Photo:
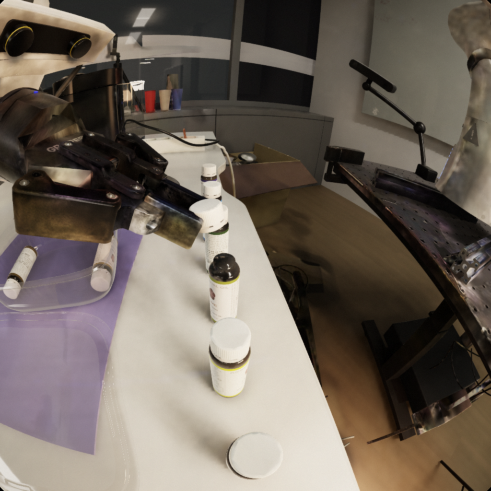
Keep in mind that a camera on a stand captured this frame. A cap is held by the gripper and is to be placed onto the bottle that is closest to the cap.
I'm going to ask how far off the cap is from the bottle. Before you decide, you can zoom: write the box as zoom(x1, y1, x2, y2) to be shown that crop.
zoom(150, 210, 260, 320)
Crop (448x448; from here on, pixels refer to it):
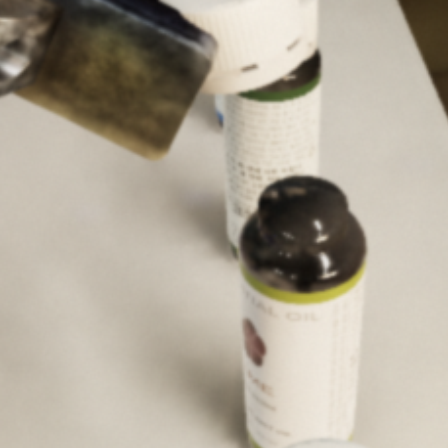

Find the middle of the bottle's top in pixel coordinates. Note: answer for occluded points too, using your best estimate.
(303, 203)

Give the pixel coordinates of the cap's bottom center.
(242, 58)

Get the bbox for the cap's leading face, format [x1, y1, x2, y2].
[177, 25, 308, 94]

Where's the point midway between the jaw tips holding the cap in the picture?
(209, 59)

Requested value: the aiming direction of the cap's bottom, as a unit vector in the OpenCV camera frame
[0.15, 0.81, 0.56]

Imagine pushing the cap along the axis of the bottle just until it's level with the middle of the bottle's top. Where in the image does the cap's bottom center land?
(245, 206)

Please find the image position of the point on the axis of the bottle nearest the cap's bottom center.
(306, 56)

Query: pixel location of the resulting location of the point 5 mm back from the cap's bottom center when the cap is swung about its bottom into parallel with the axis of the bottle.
(242, 31)

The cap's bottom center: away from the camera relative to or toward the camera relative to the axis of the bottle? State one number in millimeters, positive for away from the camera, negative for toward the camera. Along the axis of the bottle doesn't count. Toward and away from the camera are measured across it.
-1

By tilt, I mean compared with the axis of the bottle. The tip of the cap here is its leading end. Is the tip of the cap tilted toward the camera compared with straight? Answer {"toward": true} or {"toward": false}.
{"toward": true}

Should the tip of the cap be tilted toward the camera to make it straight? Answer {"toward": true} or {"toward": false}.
{"toward": false}

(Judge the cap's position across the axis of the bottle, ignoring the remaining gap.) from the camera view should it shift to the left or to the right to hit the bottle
to the right

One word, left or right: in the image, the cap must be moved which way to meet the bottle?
right
